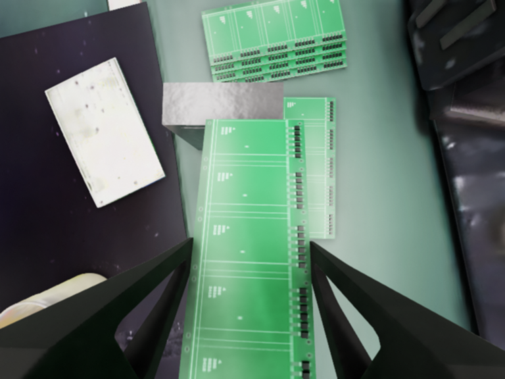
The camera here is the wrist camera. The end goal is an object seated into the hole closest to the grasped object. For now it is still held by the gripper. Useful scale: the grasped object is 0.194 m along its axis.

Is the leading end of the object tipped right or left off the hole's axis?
Right
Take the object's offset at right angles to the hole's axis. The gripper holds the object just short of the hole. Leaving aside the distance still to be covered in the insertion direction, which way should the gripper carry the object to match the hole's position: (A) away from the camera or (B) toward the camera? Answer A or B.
A
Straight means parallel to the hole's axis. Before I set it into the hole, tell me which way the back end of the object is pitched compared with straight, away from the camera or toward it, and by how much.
Toward the camera by 11°
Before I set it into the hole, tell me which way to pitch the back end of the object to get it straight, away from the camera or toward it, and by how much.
Away from the camera by 11°
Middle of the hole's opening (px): [222, 128]
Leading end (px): [254, 119]
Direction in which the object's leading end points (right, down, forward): [0.03, -0.98, 0.21]
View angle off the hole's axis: 68°
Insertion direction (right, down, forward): [0.02, -1.00, 0.02]
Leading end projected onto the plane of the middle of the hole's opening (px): [254, 118]
